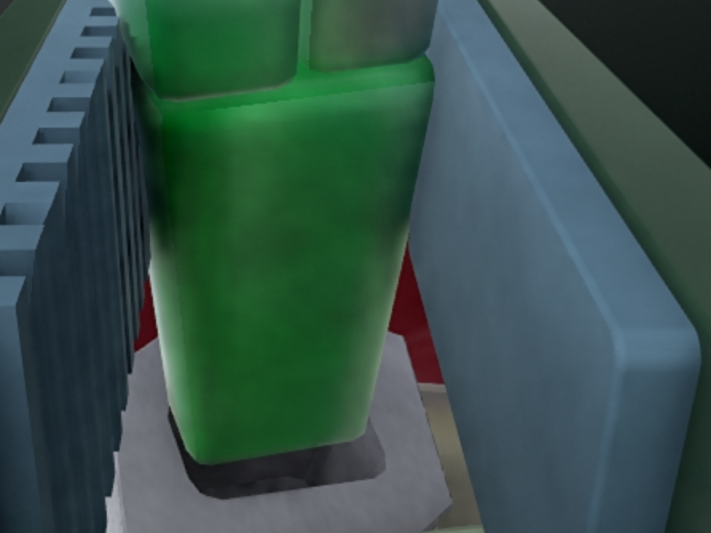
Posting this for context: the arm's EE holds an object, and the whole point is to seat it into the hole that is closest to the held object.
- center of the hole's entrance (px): (277, 437)
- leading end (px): (266, 420)
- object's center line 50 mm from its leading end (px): (282, 176)
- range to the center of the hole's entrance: 13.3 cm
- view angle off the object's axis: 23 degrees
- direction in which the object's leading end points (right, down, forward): [-0.03, 0.59, 0.81]
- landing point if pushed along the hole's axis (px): (262, 430)
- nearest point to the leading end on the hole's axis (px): (280, 427)
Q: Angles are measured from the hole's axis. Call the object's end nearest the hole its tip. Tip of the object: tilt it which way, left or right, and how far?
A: 6° to the left
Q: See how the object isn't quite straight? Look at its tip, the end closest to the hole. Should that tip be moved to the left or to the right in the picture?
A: Left
